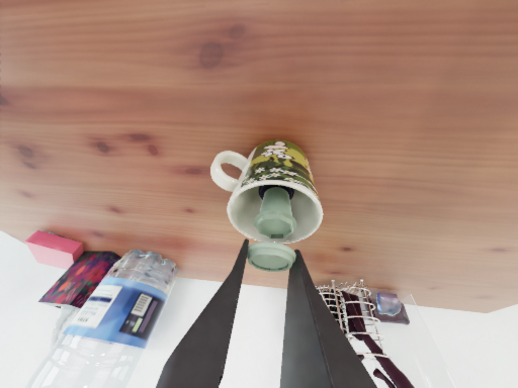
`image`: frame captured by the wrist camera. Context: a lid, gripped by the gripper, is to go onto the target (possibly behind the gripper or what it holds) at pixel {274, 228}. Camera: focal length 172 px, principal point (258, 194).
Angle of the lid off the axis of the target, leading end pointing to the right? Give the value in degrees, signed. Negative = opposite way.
0
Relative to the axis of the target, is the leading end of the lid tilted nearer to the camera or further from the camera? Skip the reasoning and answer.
Nearer
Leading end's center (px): (270, 253)
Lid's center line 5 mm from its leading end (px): (269, 260)
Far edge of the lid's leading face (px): (269, 263)
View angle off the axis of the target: 54°
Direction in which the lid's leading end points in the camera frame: [0.11, -0.73, 0.68]
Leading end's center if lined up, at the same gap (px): (273, 253)
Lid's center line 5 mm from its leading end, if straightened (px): (269, 260)
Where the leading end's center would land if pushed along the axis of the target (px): (272, 229)
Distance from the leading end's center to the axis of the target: 2.1 mm
